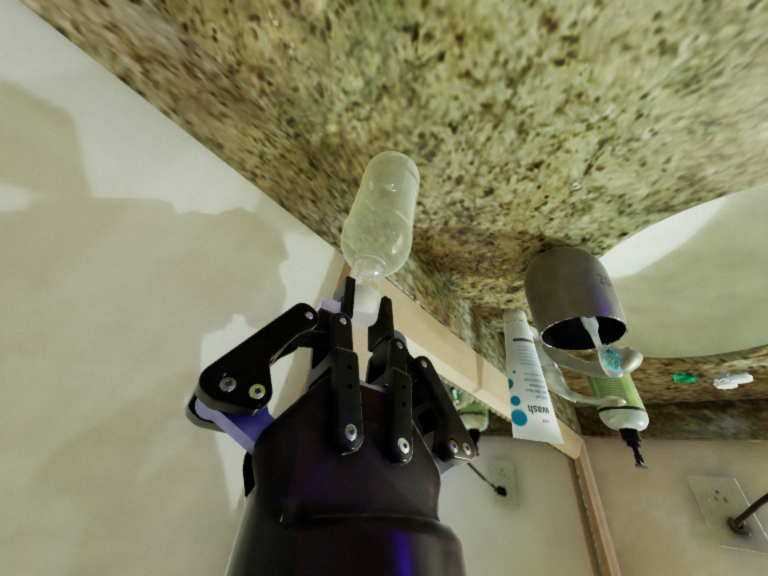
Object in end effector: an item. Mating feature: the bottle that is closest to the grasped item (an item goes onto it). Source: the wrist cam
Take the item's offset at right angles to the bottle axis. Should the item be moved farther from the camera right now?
No

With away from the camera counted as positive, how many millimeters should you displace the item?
-3.3 mm
